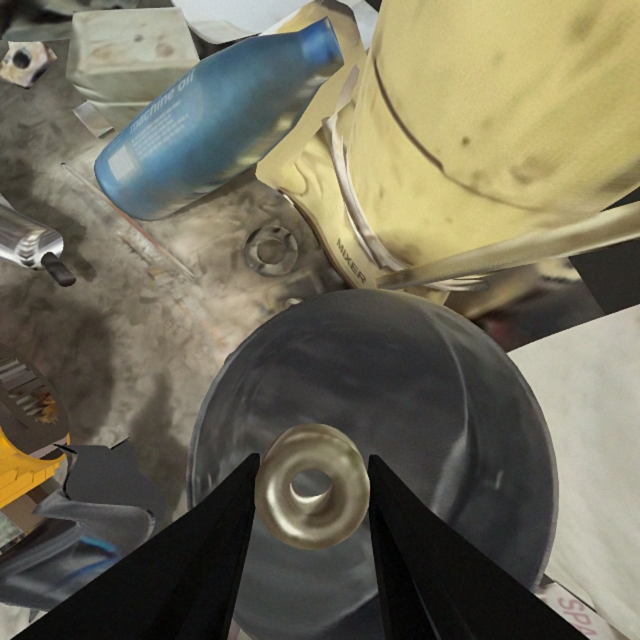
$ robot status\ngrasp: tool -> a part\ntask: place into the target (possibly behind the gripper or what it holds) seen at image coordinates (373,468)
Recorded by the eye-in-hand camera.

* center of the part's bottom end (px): (312, 475)
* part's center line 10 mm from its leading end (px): (312, 492)
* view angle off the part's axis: 30°
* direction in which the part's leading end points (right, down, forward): [-0.01, -0.01, 1.00]
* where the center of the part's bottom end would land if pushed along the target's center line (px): (313, 464)
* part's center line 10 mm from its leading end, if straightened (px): (312, 486)
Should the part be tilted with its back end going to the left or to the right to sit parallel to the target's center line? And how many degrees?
3° right
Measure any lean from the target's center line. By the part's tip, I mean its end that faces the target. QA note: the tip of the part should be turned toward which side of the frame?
Left
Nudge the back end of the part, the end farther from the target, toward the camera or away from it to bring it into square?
Toward the camera
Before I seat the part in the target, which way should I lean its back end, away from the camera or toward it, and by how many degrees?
Toward the camera, by 10 degrees.
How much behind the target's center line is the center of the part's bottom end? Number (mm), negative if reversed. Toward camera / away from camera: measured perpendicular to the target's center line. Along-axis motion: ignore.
-8
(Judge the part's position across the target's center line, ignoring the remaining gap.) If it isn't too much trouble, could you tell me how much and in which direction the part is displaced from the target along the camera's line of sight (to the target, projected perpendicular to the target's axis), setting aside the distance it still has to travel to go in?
8 mm toward the camera
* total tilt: 10°
